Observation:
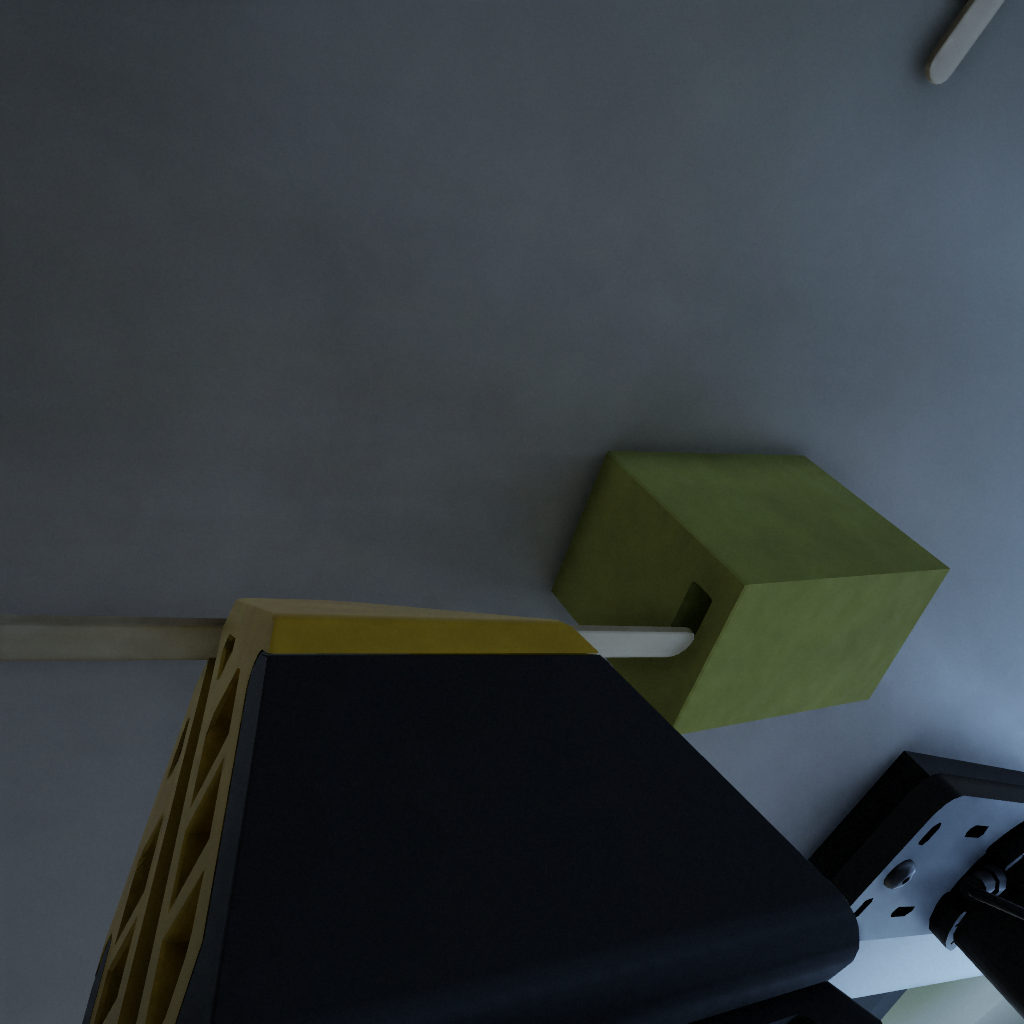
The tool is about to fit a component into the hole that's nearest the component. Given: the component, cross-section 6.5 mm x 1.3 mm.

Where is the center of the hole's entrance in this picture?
(690, 614)

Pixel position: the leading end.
(688, 642)

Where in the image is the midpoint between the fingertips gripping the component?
(267, 631)

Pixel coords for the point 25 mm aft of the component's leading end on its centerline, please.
(574, 641)

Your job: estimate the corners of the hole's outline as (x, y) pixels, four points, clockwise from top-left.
(693, 579), (713, 599), (688, 649), (669, 629)

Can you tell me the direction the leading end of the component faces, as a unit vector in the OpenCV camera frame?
[0.80, 0.08, 0.60]

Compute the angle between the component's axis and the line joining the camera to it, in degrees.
43.2°

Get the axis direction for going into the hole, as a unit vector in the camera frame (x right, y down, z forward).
[0.83, -0.02, 0.56]

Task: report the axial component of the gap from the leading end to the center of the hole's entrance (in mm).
1.2 mm

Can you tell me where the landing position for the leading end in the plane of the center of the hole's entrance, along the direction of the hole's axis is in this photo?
(693, 641)

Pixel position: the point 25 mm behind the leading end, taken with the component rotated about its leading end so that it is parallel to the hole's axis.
(569, 656)

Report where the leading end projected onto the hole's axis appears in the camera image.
(685, 615)

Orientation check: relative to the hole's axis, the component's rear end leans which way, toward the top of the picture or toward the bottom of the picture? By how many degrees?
Up, 4.9°

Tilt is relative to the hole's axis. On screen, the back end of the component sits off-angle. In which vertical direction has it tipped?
Up

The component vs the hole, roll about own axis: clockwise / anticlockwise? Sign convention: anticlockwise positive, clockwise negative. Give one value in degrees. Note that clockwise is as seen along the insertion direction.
-10.3

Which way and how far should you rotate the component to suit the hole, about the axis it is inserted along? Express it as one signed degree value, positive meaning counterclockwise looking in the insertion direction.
+10.3°

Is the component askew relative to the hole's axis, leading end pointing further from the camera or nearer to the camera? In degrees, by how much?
Further, 3.6°
